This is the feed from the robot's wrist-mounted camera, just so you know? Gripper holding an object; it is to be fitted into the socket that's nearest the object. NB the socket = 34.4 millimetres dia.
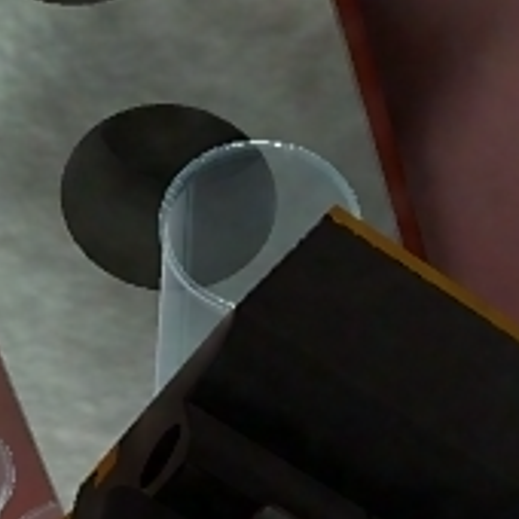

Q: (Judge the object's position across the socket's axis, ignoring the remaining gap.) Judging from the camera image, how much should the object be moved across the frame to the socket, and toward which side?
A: 15 mm toward the left
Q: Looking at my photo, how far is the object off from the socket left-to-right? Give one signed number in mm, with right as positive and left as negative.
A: +15 mm
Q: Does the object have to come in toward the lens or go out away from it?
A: in
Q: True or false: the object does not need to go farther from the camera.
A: True
